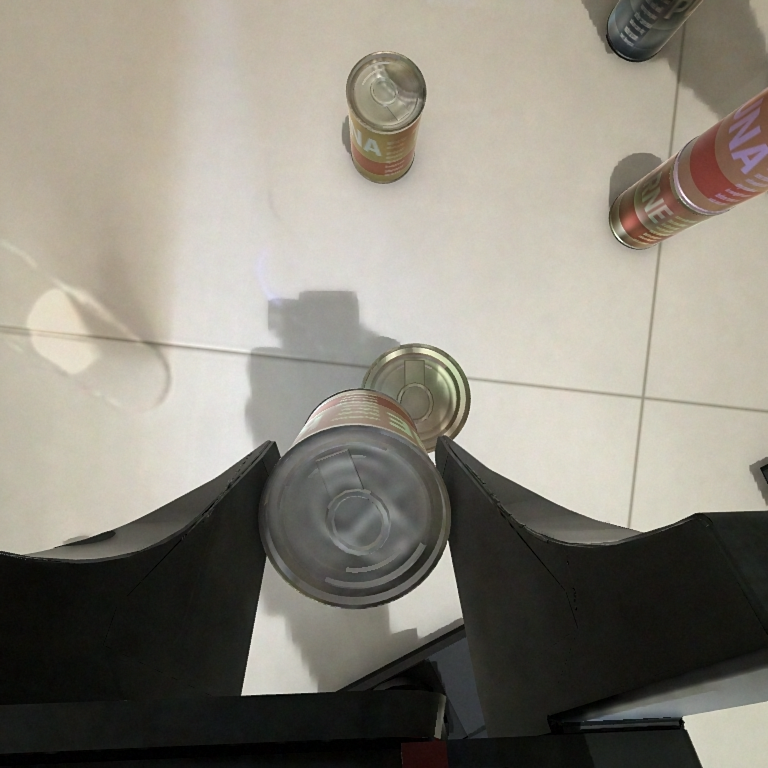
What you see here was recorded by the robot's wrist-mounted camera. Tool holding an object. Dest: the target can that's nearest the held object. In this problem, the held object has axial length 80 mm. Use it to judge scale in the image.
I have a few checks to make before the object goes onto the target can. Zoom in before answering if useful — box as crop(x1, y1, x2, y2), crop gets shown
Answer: crop(180, 320, 540, 680)
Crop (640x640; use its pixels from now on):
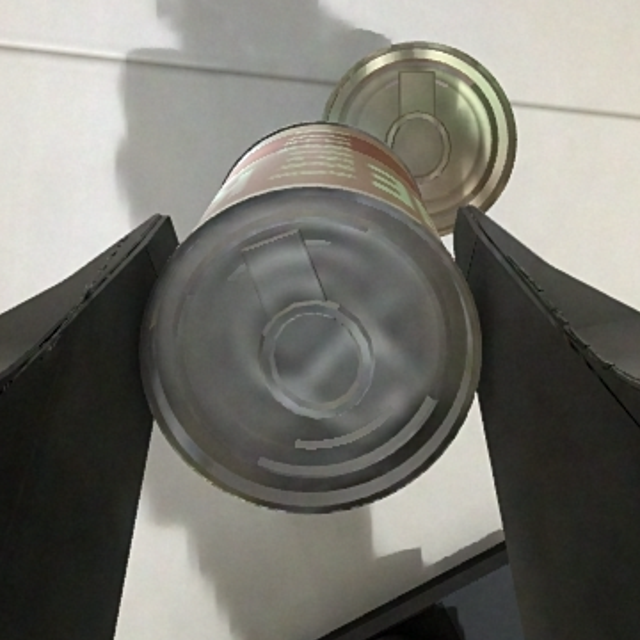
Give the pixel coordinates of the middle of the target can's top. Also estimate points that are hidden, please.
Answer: [418, 140]
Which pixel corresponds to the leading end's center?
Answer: [320, 224]
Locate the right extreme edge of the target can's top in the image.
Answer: [517, 140]
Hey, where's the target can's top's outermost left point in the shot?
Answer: [318, 140]
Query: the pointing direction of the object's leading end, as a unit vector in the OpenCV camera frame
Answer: [-0.03, -0.12, 0.99]
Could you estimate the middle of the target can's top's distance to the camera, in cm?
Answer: 21.5 cm
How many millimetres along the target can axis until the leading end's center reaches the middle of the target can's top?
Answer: Unclear when looking along the axis: roughly 4 to 27 mm. A side view would settle it.
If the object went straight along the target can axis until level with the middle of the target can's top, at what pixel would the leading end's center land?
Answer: [320, 218]
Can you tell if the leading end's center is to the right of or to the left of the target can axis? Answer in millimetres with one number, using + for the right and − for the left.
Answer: -26.4
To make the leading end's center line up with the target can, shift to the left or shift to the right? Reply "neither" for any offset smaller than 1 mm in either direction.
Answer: right
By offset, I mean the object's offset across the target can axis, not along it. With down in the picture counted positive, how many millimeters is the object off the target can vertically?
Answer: 20.9 mm
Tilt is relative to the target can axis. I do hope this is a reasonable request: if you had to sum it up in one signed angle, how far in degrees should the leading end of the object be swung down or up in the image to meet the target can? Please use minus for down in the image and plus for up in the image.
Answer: -6°
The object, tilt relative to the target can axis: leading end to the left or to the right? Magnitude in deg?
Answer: 0 degrees
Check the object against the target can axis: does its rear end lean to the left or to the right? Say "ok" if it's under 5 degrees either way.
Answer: ok
